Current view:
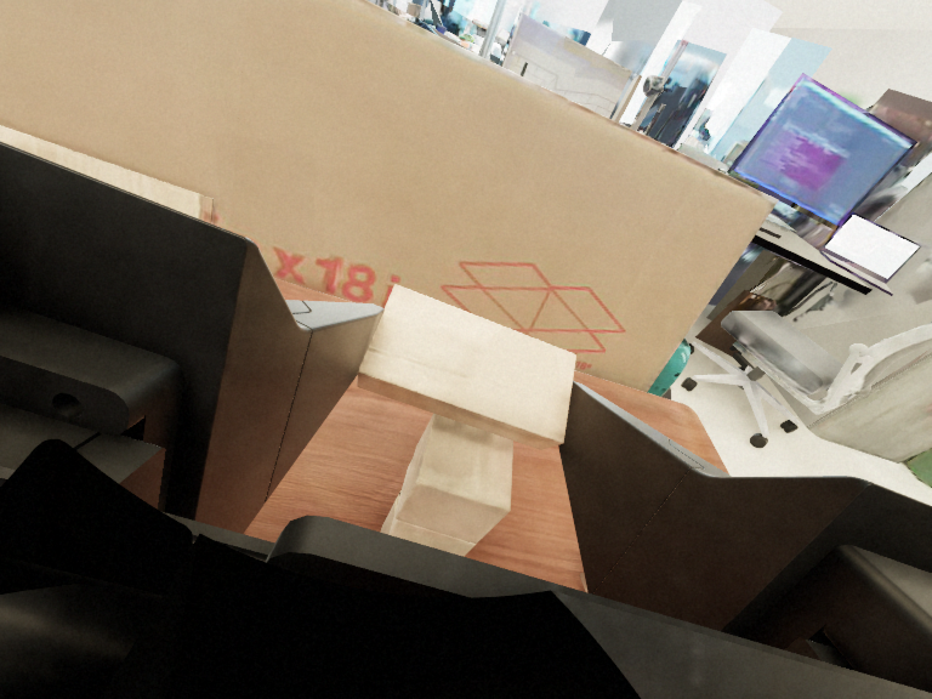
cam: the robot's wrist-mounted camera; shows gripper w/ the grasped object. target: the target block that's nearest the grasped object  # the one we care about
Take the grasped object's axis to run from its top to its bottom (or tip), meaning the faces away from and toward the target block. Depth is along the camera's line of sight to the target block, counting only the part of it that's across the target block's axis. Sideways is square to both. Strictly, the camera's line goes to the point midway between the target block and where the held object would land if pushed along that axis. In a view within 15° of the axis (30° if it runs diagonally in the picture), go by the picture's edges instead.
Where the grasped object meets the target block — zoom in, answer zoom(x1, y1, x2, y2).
zoom(290, 270, 600, 580)
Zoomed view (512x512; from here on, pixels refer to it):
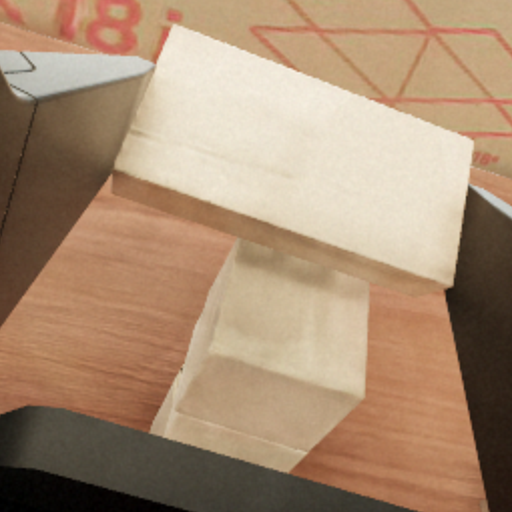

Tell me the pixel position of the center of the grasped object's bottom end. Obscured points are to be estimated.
x=289, y=177

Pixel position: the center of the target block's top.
x=299, y=304

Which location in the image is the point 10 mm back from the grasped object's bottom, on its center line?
x=304, y=161

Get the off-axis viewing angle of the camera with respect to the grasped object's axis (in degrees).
24°

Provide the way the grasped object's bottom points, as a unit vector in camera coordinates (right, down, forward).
[-0.28, 0.36, 0.89]

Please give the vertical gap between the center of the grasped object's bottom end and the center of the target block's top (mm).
16.8 mm

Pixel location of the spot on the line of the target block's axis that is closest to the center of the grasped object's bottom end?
x=333, y=256

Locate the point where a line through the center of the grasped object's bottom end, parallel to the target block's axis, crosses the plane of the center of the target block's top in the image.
x=261, y=228

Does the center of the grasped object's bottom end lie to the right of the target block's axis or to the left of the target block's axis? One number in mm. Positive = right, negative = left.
-14.6

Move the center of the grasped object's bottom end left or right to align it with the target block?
right

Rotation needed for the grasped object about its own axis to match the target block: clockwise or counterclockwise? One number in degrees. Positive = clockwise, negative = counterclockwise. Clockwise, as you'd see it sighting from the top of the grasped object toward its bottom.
0

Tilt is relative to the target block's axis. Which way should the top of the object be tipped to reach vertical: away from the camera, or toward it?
away

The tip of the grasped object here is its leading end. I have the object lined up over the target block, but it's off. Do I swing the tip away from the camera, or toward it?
Toward the camera.

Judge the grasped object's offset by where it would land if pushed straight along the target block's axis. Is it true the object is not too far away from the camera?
No

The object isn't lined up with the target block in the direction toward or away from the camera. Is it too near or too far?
Too far
